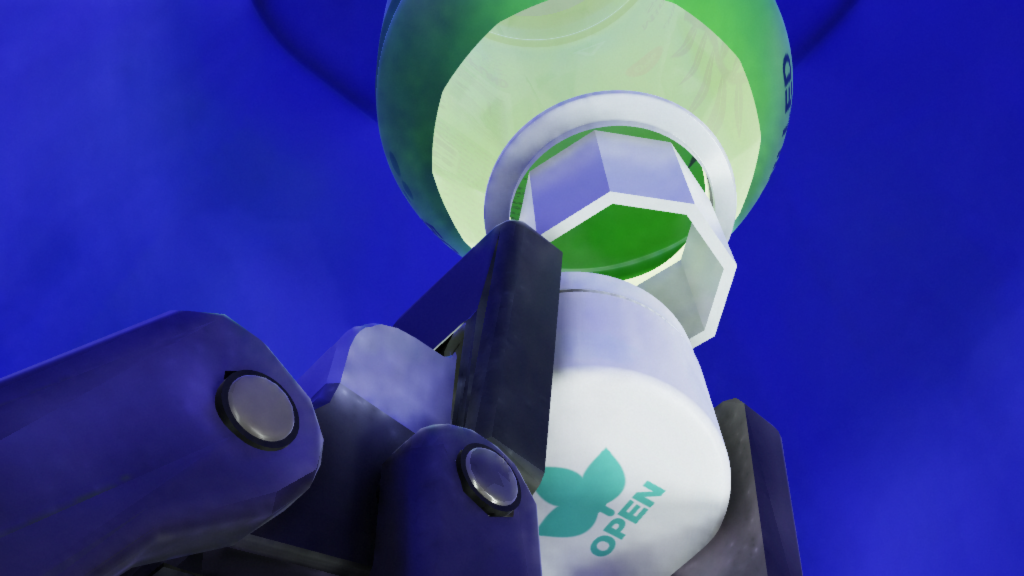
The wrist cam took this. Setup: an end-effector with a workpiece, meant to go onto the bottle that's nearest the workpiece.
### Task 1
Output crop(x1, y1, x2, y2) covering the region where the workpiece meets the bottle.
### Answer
crop(220, 6, 790, 576)
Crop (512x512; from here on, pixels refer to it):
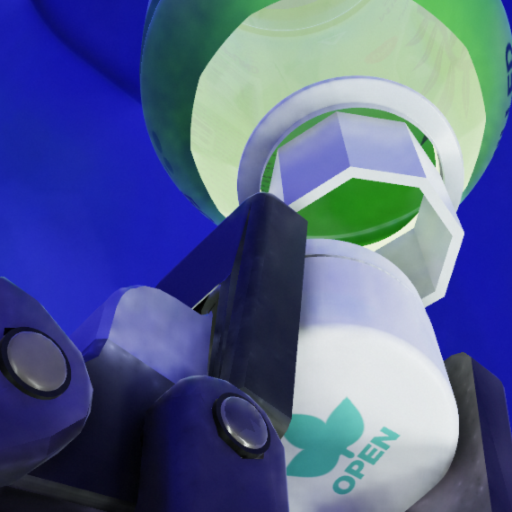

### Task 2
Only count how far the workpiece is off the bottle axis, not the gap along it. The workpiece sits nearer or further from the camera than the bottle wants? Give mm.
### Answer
Further, 8.7 mm.

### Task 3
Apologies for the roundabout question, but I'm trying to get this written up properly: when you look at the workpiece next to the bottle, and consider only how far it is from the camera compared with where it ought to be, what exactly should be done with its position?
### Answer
Move it closer to the camera

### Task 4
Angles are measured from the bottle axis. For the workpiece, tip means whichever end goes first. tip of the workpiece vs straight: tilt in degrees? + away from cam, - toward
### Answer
+3°

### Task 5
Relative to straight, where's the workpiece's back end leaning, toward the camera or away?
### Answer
It's leaning toward the camera.
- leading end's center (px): (312, 342)
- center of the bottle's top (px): (367, 253)
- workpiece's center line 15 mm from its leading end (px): (321, 412)
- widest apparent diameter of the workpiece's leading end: 233 px
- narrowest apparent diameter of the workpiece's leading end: 198 px
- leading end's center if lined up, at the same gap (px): (371, 272)
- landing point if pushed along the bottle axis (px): (309, 322)
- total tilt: 3°
